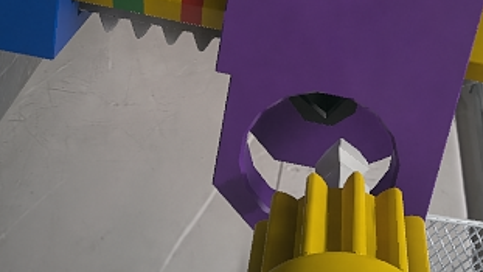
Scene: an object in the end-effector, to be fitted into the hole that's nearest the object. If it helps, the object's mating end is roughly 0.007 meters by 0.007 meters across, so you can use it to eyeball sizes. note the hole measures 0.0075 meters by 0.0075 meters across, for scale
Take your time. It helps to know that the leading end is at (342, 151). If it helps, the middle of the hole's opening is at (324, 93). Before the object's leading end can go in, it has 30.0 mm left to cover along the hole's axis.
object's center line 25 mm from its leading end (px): (339, 251)
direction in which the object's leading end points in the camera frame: [0.05, -0.39, 0.92]
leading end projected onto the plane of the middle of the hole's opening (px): (344, 77)
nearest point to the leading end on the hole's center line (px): (318, 169)
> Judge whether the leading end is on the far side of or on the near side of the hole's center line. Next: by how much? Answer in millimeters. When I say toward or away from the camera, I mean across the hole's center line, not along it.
near side, 4.1 mm
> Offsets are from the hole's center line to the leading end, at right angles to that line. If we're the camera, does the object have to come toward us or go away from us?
away from us
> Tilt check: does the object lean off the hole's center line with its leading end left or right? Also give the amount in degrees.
left, 1°
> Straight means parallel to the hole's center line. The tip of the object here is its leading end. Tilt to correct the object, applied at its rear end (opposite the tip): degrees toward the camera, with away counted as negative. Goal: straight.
5°
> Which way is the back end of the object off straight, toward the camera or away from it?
Away from the camera, by 5°.
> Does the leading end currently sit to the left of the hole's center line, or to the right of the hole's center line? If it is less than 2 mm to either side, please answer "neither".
right
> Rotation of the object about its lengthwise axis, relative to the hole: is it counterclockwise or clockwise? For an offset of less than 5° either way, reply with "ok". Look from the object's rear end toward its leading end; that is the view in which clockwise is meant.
ok
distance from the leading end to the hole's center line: 5.8 mm
